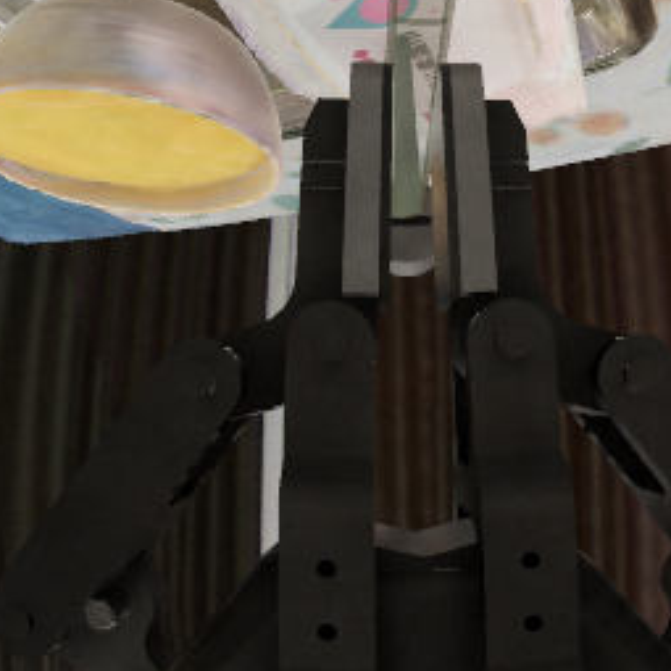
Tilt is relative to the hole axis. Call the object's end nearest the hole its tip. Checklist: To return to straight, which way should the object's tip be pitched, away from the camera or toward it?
The tip should be pitched 7° away from the camera.

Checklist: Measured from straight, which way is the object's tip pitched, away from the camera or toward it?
The tip is pitched 7° toward the camera.

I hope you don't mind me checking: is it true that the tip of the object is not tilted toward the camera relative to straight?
No

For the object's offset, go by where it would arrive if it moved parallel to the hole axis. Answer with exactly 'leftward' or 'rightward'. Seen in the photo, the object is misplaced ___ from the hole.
leftward

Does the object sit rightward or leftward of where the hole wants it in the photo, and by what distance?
Leftward, 2 mm
